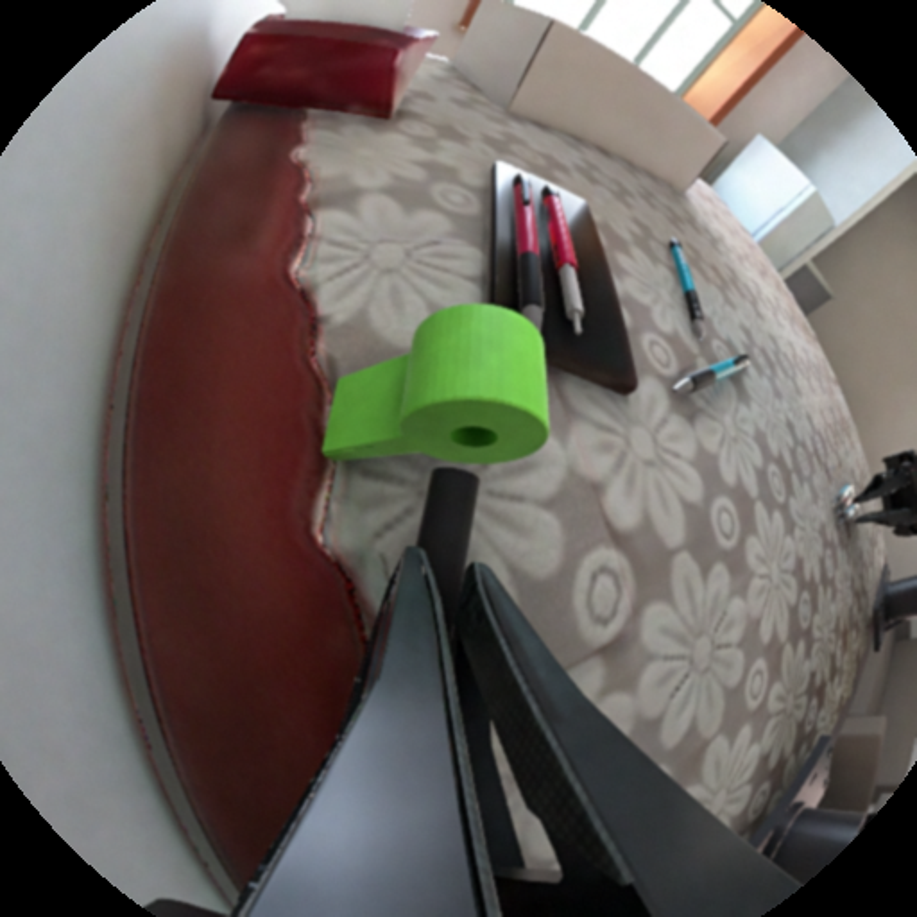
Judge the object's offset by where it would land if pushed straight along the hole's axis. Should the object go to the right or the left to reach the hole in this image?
The right

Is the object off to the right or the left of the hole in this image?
The left

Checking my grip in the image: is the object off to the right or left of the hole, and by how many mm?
Left, 4 mm

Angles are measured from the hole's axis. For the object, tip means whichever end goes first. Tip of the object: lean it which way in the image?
Left

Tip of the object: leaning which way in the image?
Right

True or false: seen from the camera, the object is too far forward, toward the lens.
True
